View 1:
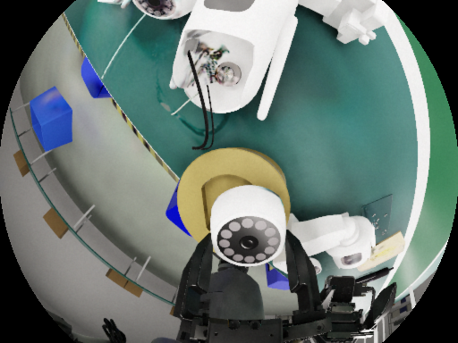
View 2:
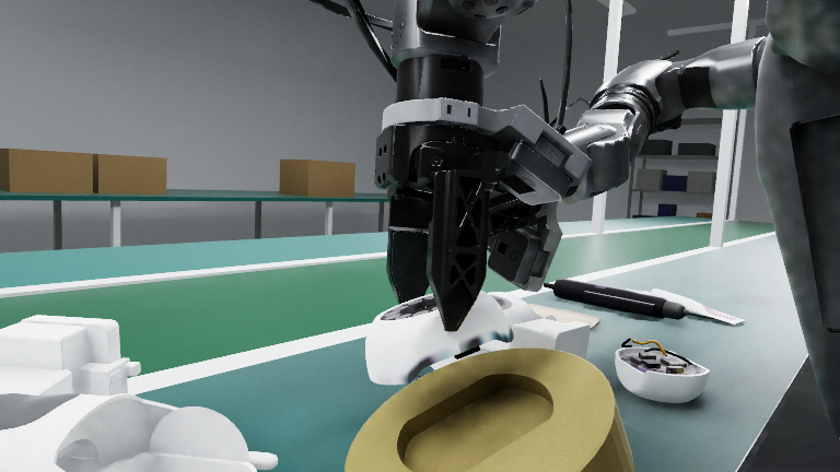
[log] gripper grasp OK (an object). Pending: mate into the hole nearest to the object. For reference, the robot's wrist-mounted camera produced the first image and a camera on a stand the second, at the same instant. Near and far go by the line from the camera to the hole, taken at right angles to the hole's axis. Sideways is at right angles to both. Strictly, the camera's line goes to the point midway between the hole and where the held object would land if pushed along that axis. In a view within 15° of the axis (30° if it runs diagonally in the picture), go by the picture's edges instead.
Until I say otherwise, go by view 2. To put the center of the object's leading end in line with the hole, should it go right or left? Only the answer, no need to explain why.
Right
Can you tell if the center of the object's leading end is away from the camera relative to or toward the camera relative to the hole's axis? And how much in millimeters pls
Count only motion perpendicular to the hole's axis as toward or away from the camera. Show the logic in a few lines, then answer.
View 2: leading end at [441, 354], hole at [473, 420]
View 1: leading end at [248, 224], hole at [228, 209]
Let g be the gap along the axis, d the offset away from view 2's camera, and s the offset to the right in view 2
s ≈ -3.4 mm
In view 2 it looks 37.5 mm out along the axis: 0.85 g + 0.53 d = 37.5
In view 1 it looks 24.5 mm across the axis (right is positive): 0.93 d + 0.36 s = 24.5
Solving: g = 26.9 mm, d = 27.7 mm
So: 27.7 mm away
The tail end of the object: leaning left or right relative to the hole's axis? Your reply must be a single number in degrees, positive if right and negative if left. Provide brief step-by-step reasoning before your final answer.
Leading end at [441, 354]
20 mm back along its center line: [431, 320]
If it were straight, that would be at [429, 322]
The difference has a component of 2.8 px right
At about 1.84 px/mm, that's 2.8 / 1.84 = 1.5 mm
Its tail end leans asin(1.5 / 20) = 4° that way, so its leading end points left
So: 4
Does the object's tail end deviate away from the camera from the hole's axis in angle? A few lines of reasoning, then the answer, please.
If it were straight, the object would be seen about 65° from end-on
It's seen about 75° from end-on
Its tail end leans 75 - 65 = 10° away from the camera, so its leading end points toward the camera
So: Yes
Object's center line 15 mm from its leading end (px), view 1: [248, 233]
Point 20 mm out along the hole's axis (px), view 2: [460, 386]
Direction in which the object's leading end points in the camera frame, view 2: [0.28, 0.96, 0.05]
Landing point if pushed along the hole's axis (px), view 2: [457, 396]
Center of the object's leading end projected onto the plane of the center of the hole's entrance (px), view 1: [252, 213]
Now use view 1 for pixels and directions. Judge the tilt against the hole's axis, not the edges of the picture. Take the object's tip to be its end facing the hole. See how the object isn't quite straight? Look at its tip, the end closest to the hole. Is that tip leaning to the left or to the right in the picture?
Left
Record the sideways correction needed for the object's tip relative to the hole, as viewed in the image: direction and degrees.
Right, 11°
